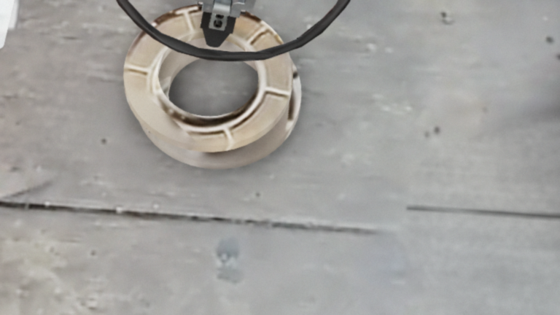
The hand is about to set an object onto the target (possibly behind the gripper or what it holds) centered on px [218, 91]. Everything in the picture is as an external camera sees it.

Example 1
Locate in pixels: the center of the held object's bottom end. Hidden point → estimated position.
(208, 79)

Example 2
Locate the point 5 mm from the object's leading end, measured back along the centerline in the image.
(208, 75)

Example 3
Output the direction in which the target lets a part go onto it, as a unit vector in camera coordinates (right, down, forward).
[-0.02, 0.51, 0.86]

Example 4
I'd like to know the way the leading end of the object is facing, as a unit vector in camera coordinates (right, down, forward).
[-0.04, 0.51, 0.86]

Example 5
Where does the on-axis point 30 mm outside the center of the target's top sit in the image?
(217, 64)

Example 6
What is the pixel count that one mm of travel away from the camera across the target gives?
1.4

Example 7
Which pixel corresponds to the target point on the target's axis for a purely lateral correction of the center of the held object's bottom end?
(218, 79)

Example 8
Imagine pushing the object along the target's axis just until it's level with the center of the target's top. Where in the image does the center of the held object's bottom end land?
(208, 91)

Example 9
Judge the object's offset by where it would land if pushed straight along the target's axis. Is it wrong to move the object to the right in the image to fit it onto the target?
No

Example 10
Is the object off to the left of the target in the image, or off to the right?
It's off to the left.

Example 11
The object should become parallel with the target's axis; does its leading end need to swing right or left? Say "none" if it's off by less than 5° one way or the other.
none

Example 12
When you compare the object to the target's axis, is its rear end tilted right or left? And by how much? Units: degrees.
right, 1°
